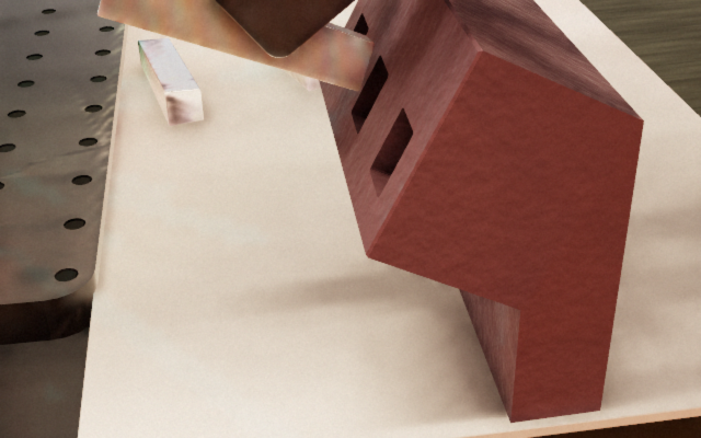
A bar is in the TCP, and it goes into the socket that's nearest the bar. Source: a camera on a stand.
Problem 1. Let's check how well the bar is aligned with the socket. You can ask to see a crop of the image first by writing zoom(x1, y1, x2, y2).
zoom(80, 0, 420, 340)
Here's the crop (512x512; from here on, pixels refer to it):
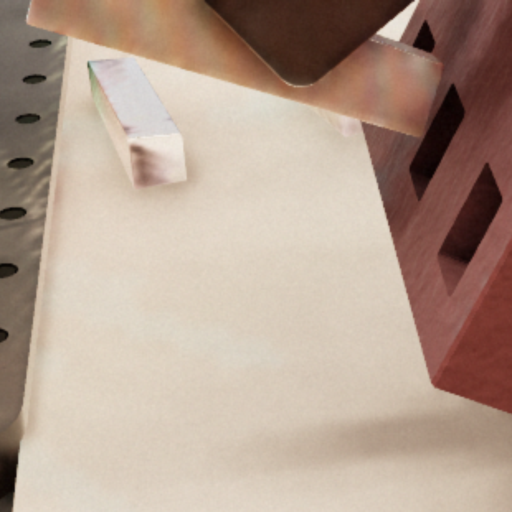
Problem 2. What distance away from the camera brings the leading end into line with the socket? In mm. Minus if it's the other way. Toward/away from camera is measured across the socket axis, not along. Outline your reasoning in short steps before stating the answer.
Leading end at (428, 96), socket at (436, 141)
Gap along the axis ≈ 3.3 mm
Pushed straight in, it lands at (448, 104)
Its miss has a component of 3.0 px further from the camera
Scale that way ≈ 2.01 px/mm
Offset = 3.0 / 2.01 = 1.5 mm
So: -1.5
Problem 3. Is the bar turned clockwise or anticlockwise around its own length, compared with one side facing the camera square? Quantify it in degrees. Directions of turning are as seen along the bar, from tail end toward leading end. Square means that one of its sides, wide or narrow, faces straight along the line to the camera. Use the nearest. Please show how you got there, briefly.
Across its leading end, its midline runs from (415, 132) to (441, 59)
Square to the camera, that would run from (416, 133) to (439, 58)
So it's rolled about 7° clockwise
So: 7° clockwise
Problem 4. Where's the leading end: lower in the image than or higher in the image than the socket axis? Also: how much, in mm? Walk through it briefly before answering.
Leading end at (428, 96), socket at (436, 141)
Gap along the axis ≈ 3.3 mm
Pushed straight in, it lands at (448, 104)
Its miss has a component of 39.2 px toward the top of the picture
Scale that way ≈ 6.87 px/mm
Offset = 39.2 / 6.87 = 5.7 mm
So: 5.7 mm higher
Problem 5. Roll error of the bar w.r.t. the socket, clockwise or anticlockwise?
anticlockwise
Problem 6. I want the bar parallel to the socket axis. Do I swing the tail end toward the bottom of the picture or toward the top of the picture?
up
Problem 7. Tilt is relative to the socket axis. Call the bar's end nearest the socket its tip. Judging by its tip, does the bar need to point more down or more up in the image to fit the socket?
down
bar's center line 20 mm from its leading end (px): (298, 55)
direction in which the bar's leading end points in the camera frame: [0.93, 0.25, 0.28]
